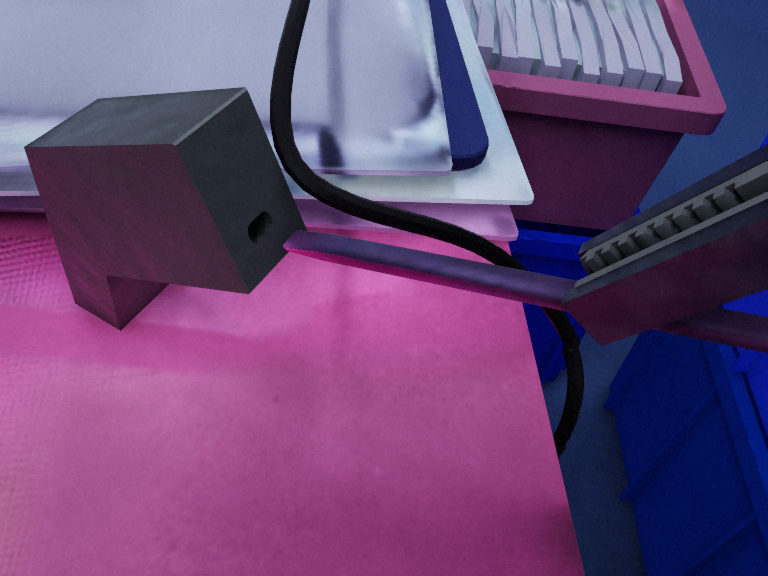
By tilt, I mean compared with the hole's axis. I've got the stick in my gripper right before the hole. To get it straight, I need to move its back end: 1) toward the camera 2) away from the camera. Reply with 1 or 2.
1
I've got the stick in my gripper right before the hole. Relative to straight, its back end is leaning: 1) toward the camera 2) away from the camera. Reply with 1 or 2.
2
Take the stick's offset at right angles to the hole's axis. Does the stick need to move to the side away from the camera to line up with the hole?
No
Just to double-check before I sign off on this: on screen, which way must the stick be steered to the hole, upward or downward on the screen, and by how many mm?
Upward, 2.4 mm
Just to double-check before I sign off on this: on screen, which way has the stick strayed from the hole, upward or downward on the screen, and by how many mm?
Downward, 2.4 mm
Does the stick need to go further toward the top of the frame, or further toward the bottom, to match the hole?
Further toward the top
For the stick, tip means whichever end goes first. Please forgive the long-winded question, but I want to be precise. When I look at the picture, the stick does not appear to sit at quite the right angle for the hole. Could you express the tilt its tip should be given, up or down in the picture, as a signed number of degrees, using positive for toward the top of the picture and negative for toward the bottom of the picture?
-6°
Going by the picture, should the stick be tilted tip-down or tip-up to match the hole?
tip-down
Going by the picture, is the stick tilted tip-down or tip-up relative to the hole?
tip-up
